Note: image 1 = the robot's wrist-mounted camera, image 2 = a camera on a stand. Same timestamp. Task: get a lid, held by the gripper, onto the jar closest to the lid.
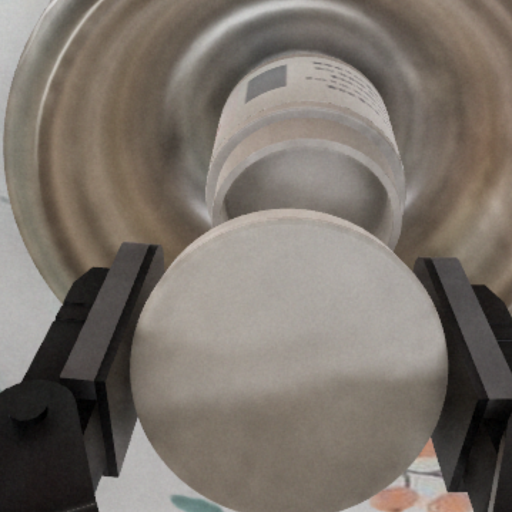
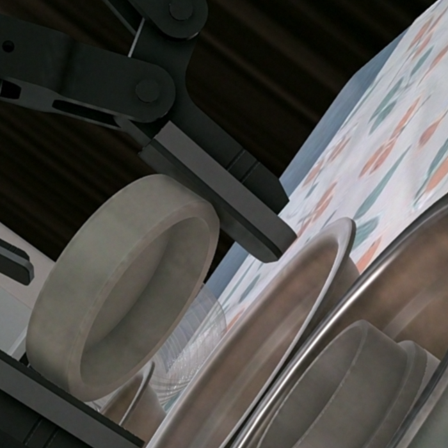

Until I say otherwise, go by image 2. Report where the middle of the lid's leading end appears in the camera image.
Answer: (147, 303)
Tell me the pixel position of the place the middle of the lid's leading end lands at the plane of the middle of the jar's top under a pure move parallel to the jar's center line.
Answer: (297, 413)
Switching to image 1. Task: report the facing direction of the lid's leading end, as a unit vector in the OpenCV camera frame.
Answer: [0.00, -0.18, 0.98]
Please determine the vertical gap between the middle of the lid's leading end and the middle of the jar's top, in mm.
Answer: 40.6
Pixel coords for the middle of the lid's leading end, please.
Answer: (286, 351)
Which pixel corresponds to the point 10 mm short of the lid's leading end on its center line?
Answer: (288, 371)
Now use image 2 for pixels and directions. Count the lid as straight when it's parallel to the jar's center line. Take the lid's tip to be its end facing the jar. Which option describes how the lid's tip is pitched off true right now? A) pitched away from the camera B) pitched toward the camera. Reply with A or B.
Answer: B
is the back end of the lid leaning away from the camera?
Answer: yes
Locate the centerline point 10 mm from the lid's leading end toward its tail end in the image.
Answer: (111, 278)
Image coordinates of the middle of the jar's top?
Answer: (307, 398)
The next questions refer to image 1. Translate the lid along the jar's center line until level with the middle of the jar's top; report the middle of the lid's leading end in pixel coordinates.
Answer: (288, 227)
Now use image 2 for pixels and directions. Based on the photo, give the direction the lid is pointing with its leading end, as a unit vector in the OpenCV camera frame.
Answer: [0.79, 0.52, -0.32]
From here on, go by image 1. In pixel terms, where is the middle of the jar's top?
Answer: (306, 225)
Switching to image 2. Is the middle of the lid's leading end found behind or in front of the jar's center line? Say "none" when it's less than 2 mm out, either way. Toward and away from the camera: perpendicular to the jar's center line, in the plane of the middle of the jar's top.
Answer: none
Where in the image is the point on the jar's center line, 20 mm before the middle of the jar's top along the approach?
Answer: (233, 344)
